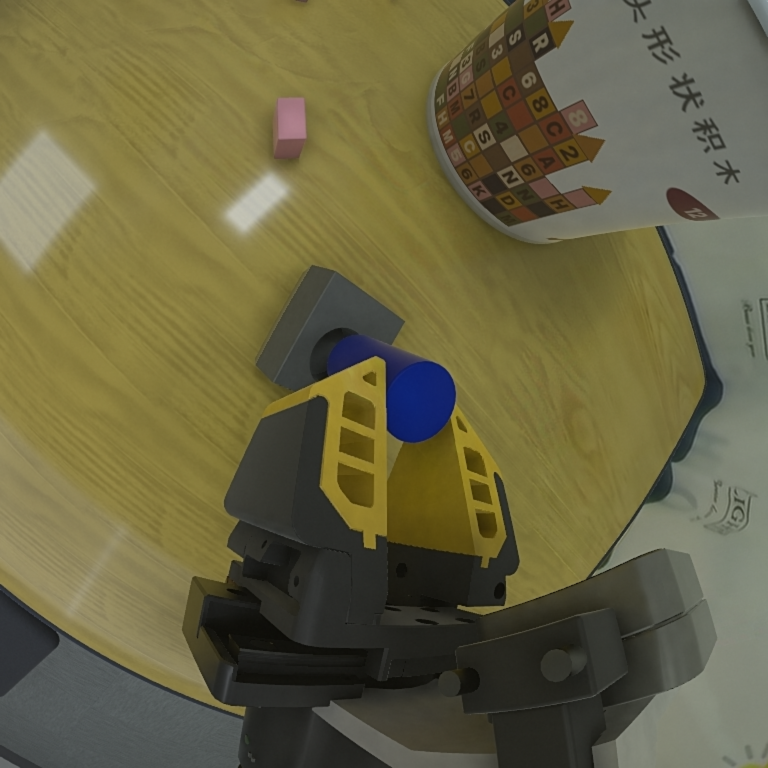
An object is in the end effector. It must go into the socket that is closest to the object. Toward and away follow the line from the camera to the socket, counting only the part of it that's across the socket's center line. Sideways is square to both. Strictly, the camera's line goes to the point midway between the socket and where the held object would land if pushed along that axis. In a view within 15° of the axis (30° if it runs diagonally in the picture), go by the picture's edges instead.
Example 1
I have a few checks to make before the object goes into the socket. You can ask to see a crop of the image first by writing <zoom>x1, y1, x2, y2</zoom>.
<zoom>230, 220, 490, 480</zoom>
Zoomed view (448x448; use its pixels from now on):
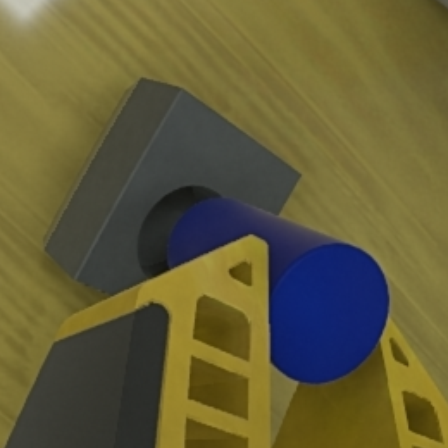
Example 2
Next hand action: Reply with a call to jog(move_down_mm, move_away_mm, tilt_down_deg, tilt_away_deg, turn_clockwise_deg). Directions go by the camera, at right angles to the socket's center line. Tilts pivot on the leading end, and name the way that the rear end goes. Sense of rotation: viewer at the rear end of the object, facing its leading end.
jog(2.0, -0.1, 0, 13, 0)
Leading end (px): [217, 249]
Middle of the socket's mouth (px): [187, 239]
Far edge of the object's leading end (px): [256, 274]
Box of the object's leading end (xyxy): [166, 196, 265, 300]
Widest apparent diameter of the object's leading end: 106 px
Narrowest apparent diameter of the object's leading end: 95 px
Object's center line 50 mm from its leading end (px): [310, 304]
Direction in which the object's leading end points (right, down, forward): [-0.44, -0.26, 0.86]
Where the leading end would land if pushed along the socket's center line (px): [191, 233]
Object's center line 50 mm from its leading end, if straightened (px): [344, 328]
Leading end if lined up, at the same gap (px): [213, 255]
